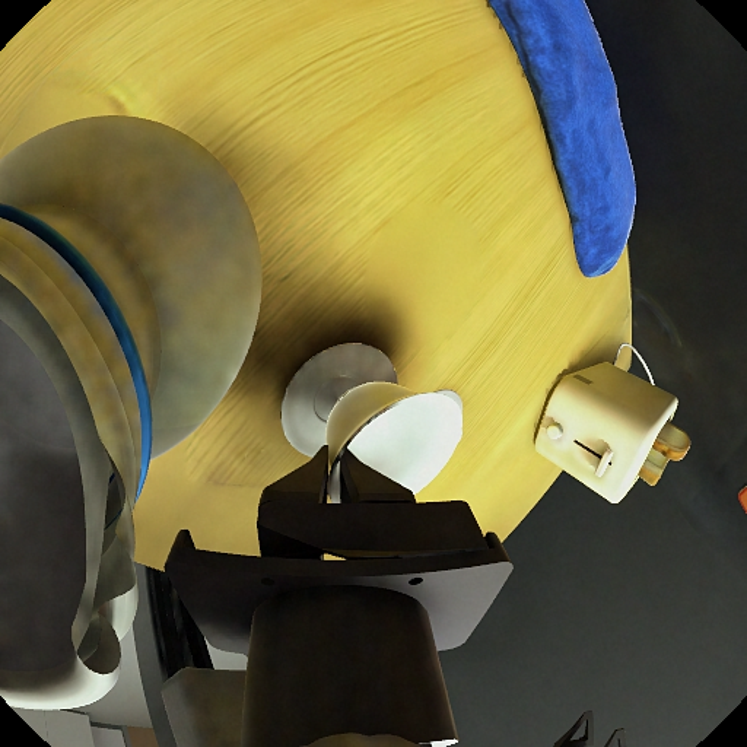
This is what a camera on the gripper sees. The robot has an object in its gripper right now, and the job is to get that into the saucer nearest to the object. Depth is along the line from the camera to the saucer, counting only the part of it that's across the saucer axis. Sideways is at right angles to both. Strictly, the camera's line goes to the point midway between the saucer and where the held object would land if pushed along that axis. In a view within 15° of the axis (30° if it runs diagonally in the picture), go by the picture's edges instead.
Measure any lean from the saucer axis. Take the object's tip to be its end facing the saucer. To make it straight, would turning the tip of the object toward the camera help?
No
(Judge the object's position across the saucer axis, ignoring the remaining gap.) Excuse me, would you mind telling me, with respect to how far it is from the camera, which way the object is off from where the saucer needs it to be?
Too near the camera
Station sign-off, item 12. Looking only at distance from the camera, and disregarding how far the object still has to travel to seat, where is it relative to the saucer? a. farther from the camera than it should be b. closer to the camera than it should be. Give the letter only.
b
